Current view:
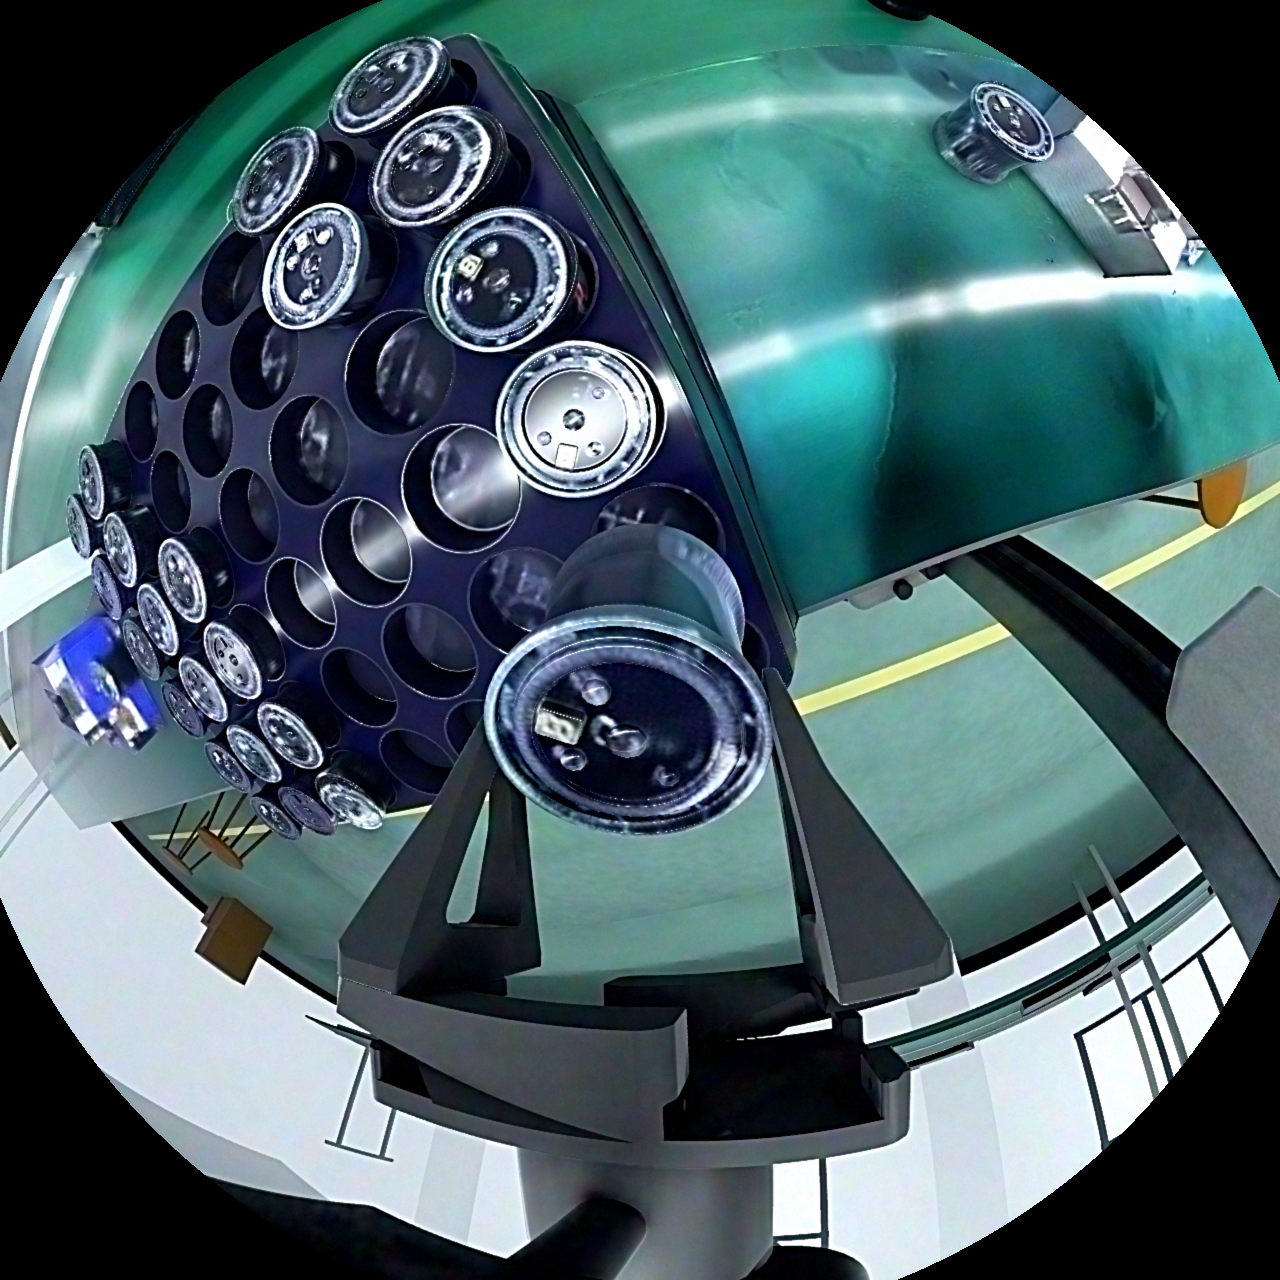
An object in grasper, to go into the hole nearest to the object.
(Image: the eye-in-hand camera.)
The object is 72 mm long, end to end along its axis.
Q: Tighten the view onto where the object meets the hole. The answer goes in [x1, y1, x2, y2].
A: [470, 420, 890, 840]
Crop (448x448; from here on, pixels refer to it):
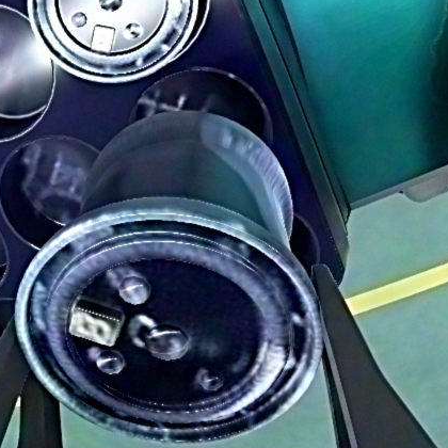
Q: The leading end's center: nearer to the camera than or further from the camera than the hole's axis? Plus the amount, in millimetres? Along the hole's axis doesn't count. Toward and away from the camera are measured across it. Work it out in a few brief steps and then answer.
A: Leading end at [187, 207], hole at [197, 139]
Gap along the axis ≈ 87.1 mm
Pushed straight in, it lands at [197, 129]
Its miss has a component of 10.2 px nearer to the camera
Scale that way ≈ 1.87 px/mm
Offset = 10.2 / 1.87 = 5.5 mm
Answer: nearer, 5.5 mm
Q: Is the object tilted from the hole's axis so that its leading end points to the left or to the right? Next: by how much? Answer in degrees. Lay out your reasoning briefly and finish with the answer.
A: Leading end at [187, 207]
50 mm back along its center line: [174, 293]
If it were straight, that would be at [176, 294]
The difference has a component of 2.6 px to the left
At about 3.82 px/mm, that's 2.6 / 3.82 = 0.7 mm
Its back end leans asin(0.7 / 50) = 1° that way, so its leading end points to the right
Answer: right, 1 degree
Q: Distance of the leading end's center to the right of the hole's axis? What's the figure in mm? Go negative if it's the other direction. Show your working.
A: Leading end at [187, 207], hole at [197, 139]
Gap along the axis ≈ 87.1 mm
Pushed straight in, it lands at [197, 129]
Its miss has a component of 1.3 px to the left
Scale that way ≈ 1.99 px/mm
Offset = 1.3 / 1.99 = 0.7 mm
Answer: -0.7
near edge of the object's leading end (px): [199, 109]
